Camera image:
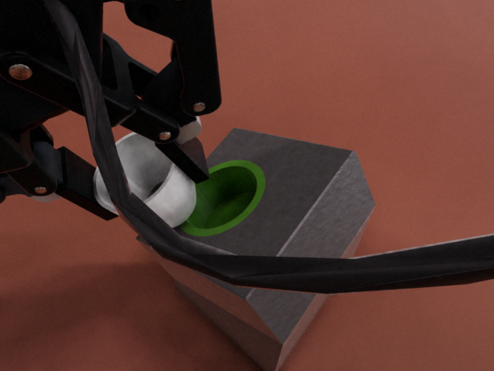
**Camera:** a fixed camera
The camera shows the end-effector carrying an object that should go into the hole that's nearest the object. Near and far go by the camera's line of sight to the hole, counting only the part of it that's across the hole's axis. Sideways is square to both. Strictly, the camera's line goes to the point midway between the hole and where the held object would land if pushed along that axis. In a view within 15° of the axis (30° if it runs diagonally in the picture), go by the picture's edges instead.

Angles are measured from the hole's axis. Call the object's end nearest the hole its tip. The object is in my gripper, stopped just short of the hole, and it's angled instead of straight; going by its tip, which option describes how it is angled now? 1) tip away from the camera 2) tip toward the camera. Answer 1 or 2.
1
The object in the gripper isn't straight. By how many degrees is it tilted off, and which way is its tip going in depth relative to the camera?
14°, tip away from the camera
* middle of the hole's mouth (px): [219, 195]
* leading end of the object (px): [172, 204]
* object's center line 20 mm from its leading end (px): [152, 185]
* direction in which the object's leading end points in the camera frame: [0.36, 0.48, 0.80]
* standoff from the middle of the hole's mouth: 8 mm
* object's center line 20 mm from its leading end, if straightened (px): [151, 178]
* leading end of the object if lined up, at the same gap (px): [212, 186]
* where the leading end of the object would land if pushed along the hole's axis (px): [180, 213]
